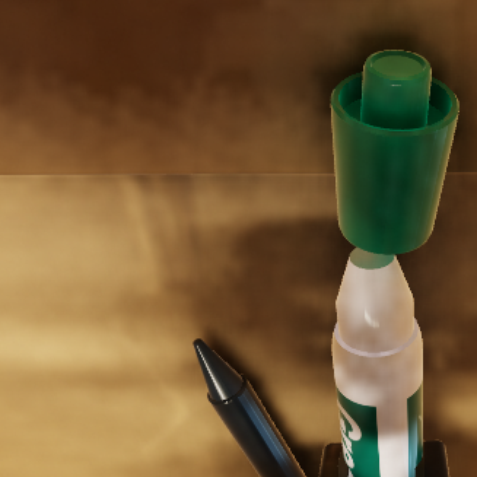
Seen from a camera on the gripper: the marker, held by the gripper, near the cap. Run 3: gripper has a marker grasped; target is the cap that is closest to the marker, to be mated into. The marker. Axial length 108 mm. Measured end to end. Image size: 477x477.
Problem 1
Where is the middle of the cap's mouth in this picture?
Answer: (385, 225)
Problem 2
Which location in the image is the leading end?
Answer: (372, 256)
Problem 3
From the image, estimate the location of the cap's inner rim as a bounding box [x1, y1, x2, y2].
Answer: [343, 200, 428, 252]
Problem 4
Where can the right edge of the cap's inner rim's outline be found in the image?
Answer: (428, 228)
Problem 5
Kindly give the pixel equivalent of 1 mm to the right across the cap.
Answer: 5.8
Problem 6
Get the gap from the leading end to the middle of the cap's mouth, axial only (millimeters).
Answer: 5 mm
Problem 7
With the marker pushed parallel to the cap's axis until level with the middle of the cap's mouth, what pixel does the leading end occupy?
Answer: (373, 230)
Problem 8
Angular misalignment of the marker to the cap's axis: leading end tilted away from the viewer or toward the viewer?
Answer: away
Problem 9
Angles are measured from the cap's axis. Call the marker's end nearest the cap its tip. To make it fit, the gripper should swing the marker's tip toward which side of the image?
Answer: Right
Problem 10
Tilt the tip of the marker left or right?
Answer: Right
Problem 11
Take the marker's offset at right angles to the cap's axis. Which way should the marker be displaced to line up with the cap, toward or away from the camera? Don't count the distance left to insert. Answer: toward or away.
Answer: away
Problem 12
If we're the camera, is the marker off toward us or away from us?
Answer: toward us
